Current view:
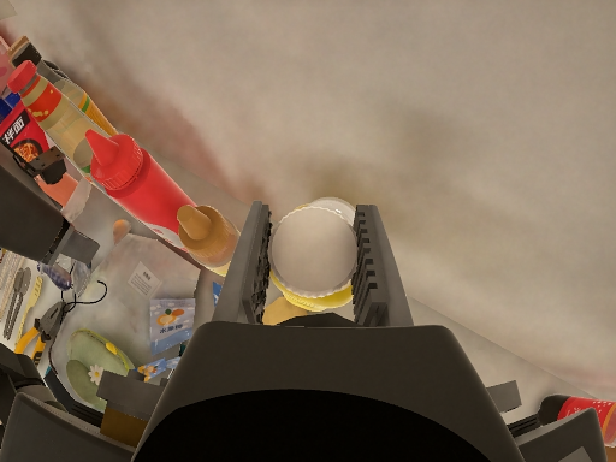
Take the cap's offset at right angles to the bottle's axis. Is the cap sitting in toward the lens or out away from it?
in

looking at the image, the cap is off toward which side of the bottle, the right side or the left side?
the left side

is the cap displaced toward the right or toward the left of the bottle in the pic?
toward the left

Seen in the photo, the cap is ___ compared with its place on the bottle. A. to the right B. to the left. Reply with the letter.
B
